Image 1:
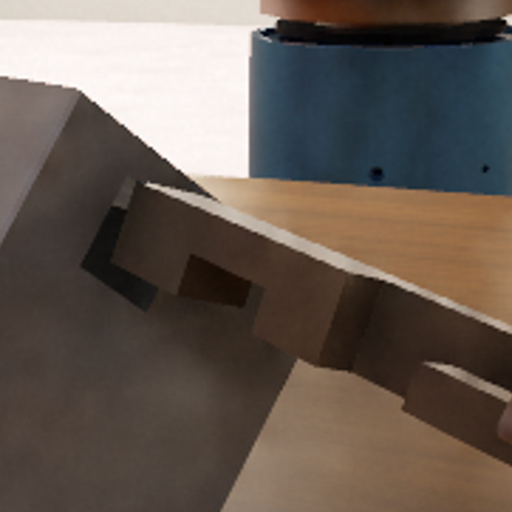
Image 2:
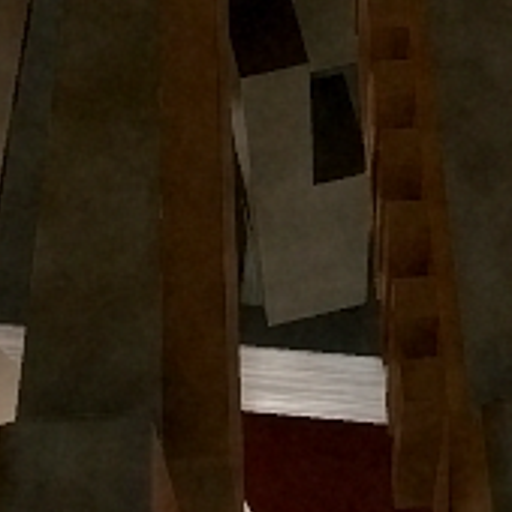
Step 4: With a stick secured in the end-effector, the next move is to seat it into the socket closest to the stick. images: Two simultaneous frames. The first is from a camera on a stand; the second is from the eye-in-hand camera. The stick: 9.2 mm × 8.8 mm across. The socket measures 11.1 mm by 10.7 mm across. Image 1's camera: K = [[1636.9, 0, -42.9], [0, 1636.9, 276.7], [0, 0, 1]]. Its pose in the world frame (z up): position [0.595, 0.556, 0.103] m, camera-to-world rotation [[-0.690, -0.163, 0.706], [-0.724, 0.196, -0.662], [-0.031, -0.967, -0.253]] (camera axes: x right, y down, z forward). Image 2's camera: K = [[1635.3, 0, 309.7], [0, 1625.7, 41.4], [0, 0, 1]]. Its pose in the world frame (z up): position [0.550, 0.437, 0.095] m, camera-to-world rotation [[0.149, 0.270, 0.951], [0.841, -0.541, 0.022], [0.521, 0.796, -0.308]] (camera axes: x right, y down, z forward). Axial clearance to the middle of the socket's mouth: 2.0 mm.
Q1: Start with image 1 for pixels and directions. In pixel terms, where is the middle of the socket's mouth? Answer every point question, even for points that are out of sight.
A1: (137, 245)

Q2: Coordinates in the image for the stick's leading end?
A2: (156, 228)

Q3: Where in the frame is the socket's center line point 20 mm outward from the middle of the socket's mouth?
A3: (274, 282)

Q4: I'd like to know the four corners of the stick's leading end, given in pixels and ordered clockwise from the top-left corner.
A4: (136, 180), (202, 195), (176, 274), (110, 262)

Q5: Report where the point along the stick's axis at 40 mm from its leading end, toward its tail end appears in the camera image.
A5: (446, 362)

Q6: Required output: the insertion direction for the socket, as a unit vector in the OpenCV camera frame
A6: [-0.56, -0.19, 0.80]

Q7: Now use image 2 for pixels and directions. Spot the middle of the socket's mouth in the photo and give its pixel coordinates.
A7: (304, 252)

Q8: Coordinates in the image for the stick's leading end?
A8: (306, 270)

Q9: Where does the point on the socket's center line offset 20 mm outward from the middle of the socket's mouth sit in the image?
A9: (301, 197)

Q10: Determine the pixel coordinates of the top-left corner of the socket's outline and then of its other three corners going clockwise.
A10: (252, 193), (367, 203), (358, 313), (240, 303)

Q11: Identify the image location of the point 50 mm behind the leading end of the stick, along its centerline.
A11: (294, 14)

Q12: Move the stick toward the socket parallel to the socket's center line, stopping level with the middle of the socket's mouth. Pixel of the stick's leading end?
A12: (306, 275)

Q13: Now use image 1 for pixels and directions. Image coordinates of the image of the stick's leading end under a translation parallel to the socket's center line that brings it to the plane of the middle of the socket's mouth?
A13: (144, 225)

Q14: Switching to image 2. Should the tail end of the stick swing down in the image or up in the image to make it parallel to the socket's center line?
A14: down

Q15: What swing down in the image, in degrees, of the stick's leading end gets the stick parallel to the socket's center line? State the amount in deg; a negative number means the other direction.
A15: -7

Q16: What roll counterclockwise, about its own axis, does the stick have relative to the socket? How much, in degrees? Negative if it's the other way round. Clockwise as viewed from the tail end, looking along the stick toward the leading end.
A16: 19

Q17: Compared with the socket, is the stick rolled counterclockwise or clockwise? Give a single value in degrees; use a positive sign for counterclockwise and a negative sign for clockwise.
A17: 19

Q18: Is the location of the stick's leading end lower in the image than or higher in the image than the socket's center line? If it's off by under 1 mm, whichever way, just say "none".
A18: lower
